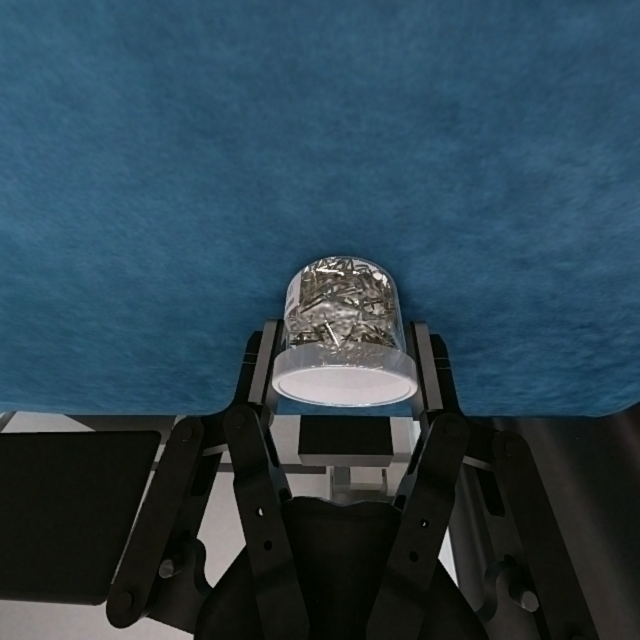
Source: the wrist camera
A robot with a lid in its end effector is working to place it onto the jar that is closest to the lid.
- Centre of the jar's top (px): x=342, y=354
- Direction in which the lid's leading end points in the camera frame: [0.05, -0.88, 0.47]
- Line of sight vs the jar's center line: 58 degrees
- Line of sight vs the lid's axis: 71 degrees
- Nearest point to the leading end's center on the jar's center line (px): x=342, y=372
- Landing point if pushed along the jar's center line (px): x=343, y=351
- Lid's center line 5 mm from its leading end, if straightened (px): x=343, y=380

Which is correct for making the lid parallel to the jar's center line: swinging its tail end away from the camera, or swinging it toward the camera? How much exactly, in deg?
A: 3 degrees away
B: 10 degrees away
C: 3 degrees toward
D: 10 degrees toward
D

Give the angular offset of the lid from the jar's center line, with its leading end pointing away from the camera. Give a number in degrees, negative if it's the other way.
-10

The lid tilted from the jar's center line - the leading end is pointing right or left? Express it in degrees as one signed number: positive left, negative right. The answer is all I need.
-2

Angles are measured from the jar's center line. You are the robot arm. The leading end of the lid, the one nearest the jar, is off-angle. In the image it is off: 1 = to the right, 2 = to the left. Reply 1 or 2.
1

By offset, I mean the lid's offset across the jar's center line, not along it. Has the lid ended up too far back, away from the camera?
No

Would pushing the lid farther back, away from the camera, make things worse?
No

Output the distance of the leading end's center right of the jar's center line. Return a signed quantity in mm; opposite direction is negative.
0
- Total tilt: 10 degrees
